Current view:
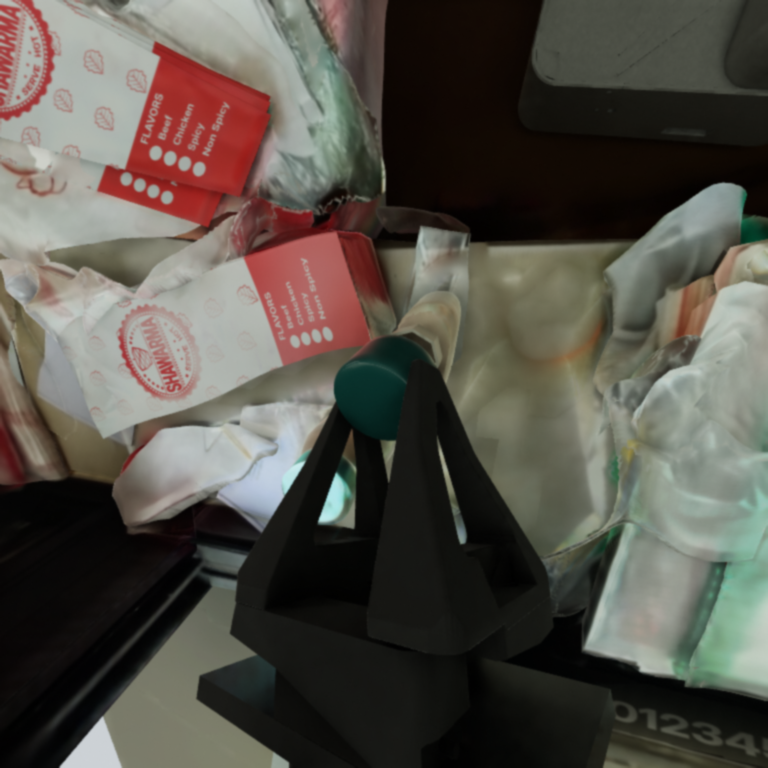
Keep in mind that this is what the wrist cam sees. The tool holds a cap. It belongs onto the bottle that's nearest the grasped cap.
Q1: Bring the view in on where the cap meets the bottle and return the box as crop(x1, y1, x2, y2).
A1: crop(330, 290, 490, 450)
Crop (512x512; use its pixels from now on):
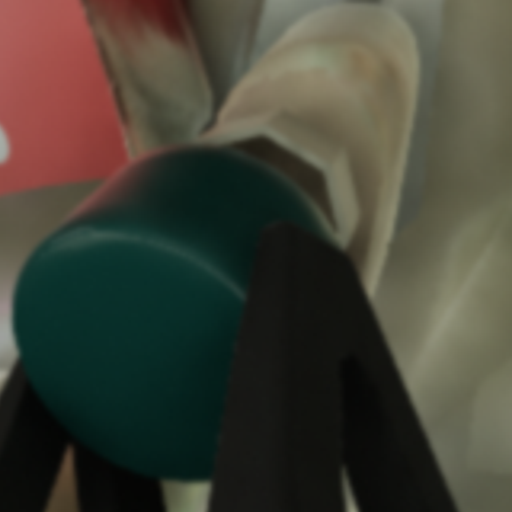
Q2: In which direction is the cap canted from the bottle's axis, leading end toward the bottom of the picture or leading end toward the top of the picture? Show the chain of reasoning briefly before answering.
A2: Leading end at [214, 271]
20 mm back along its center line: [148, 356]
If it were straight, that would be at [176, 319]
The difference has a component of 41.9 px toward the bottom of the picture
At about 8.38 px/mm, that's 41.9 / 8.38 = 5.0 mm
Its tail end leans asin(5.0 / 20) = 14° that way, so its leading end points toward the top of the picture
=> Up
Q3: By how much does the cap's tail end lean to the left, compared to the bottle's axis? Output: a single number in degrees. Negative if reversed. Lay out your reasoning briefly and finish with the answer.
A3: Leading end at [214, 271]
20 mm back along its center line: [148, 356]
If it were straight, that would be at [176, 319]
The difference has a component of 30.3 px to the left
At about 8.61 px/mm, that's 30.3 / 8.61 = 3.5 mm
Its tail end leans asin(3.5 / 20) = 10° that way, so its leading end points to the right
=> 10
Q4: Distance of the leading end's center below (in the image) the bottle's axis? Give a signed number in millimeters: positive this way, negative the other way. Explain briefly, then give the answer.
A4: Leading end at [214, 271], bottle at [250, 223]
Gap along the axis ≈ 26.3 mm
Pushed straight on, it lands at [251, 225]
Its miss has a component of 1.7 px toward the bottom of the picture
Scale that way ≈ 6.46 px/mm
Offset = 1.7 / 6.46 = 0.3 mm
=> 0.3
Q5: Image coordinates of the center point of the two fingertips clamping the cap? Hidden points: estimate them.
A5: [185, 281]
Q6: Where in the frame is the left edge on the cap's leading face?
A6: [91, 251]
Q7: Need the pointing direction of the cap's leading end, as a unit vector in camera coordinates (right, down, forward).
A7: [0.41, -0.50, 0.76]
